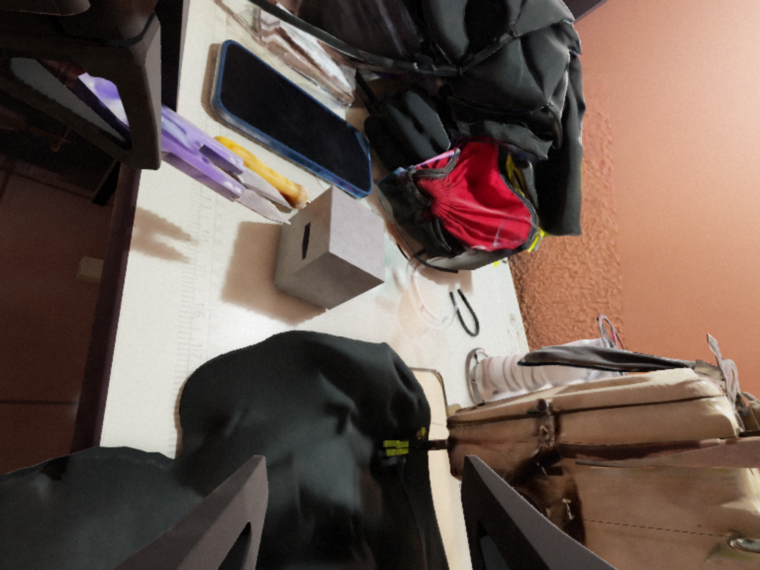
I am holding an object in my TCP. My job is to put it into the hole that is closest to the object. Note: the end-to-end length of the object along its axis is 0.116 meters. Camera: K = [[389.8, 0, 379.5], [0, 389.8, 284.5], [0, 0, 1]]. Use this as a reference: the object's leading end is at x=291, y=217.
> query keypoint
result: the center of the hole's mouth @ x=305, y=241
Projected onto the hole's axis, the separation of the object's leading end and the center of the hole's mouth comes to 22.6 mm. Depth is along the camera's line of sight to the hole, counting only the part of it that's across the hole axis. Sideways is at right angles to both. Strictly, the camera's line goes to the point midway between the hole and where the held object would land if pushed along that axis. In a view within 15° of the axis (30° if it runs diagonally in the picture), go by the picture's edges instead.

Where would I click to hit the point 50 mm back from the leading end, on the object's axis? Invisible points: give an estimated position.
x=219, y=169
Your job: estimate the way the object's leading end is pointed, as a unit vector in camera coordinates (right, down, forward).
[0.63, 0.40, 0.67]
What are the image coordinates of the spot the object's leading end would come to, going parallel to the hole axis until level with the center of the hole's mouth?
x=320, y=233
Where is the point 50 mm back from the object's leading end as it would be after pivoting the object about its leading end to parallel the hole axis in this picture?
x=215, y=174
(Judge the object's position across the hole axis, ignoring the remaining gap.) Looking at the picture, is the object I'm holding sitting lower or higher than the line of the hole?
higher
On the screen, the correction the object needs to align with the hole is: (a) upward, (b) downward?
(b) downward
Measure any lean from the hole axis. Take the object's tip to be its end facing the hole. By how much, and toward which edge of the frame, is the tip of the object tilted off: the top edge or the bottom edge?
3° toward the bottom edge
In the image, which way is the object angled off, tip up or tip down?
Tip down
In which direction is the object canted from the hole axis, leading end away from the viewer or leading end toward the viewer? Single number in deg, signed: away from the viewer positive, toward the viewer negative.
3
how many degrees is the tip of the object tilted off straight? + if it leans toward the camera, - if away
-3°
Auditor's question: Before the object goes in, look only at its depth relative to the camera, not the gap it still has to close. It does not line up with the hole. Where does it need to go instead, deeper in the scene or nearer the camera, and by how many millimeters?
Deeper in the scene, 13.0 mm
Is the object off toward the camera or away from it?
toward
